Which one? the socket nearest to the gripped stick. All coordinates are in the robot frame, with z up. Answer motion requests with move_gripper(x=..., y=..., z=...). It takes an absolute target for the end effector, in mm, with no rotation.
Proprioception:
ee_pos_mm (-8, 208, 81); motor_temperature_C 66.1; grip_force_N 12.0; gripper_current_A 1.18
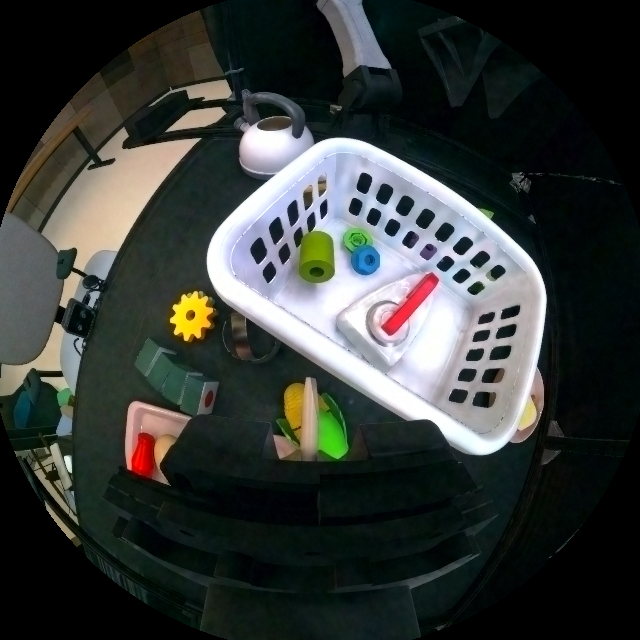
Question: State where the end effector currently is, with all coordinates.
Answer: (-8, 208, 81)

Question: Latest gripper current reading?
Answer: 1.18 A
